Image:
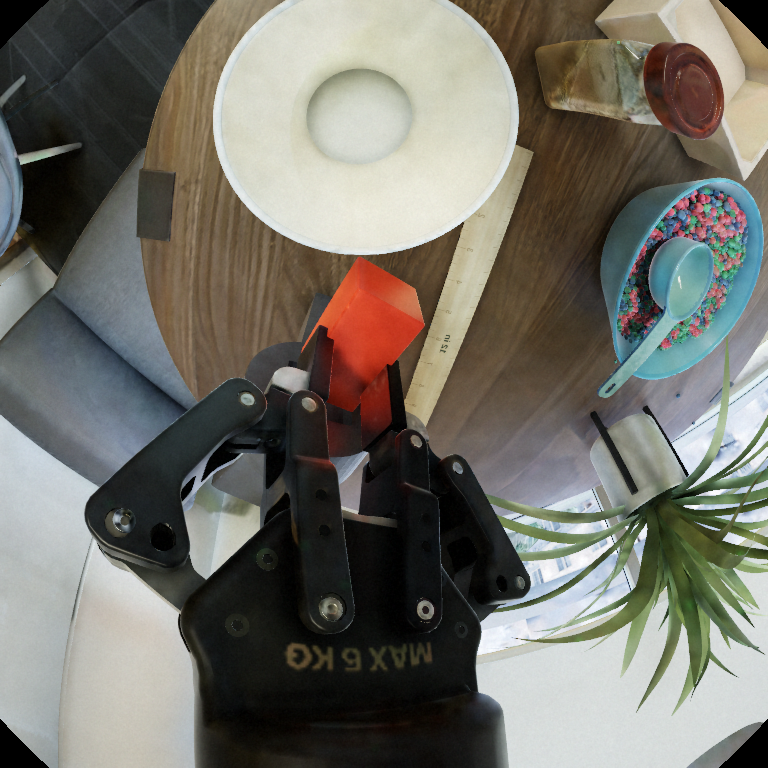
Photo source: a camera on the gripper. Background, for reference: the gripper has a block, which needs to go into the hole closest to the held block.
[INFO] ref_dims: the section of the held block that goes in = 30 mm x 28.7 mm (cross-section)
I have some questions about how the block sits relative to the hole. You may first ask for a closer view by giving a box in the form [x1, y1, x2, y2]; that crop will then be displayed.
[240, 250, 460, 470]
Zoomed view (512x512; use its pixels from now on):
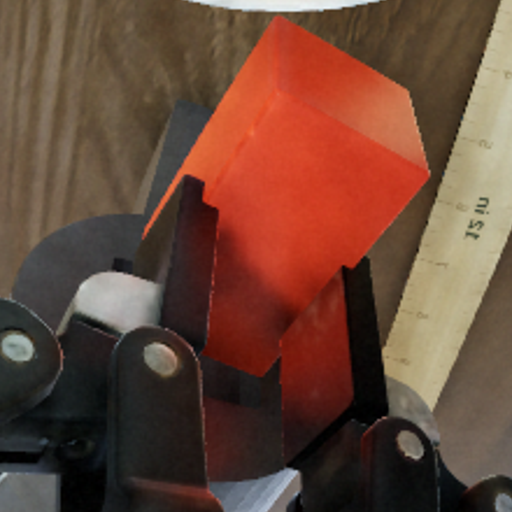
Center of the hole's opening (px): (183, 330)
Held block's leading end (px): (200, 302)
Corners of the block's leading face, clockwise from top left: (143, 229), (262, 283), (261, 380), (125, 325)
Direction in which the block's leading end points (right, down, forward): [-0.56, 0.61, 0.56]
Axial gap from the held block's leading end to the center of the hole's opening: 9 mm
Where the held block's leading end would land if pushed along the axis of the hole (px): (185, 330)
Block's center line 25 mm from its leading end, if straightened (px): (247, 211)
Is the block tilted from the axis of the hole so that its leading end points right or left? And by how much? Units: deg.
Left, 8 deg
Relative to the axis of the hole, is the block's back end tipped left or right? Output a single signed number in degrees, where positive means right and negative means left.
8
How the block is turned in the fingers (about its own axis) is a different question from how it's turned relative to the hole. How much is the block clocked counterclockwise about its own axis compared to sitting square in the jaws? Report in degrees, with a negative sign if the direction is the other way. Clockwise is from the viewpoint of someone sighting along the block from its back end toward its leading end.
-1
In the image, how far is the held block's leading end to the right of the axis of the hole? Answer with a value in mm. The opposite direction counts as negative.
0
